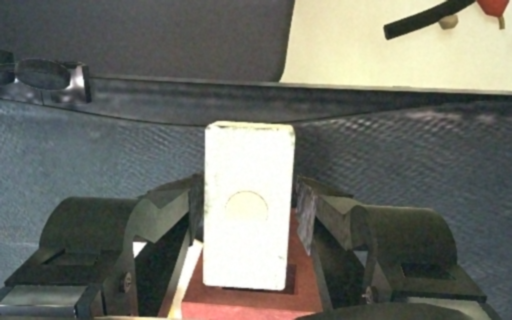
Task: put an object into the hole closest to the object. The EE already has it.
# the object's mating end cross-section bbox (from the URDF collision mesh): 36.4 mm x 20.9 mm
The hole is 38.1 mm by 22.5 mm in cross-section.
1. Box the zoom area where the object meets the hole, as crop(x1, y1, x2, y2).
crop(100, 50, 370, 320)
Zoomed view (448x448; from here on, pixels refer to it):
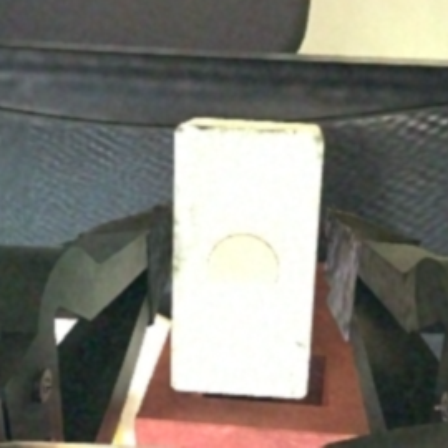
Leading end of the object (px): (241, 375)
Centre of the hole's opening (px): (262, 374)
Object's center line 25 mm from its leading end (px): (244, 290)
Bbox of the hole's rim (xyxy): [189, 346, 329, 406]
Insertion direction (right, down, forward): [-0.04, 0.94, 0.33]
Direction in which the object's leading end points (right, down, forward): [-0.03, 0.98, 0.19]
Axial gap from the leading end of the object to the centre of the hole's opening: 0.003 m
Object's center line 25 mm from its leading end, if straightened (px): (244, 296)
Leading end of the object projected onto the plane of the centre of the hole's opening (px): (241, 385)
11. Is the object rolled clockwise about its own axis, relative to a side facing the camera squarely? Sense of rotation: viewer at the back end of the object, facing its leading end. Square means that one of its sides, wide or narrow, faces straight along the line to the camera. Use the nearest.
Yes
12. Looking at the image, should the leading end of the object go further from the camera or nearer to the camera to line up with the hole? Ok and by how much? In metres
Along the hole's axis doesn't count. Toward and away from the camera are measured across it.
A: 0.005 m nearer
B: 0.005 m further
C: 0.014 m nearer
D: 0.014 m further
B
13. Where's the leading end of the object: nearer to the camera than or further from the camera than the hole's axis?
Nearer
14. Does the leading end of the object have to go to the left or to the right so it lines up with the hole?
Right
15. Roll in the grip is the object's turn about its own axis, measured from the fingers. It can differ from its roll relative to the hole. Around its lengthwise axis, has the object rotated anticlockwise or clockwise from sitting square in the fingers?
Clockwise
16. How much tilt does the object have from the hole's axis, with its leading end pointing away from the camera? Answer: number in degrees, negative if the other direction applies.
-8
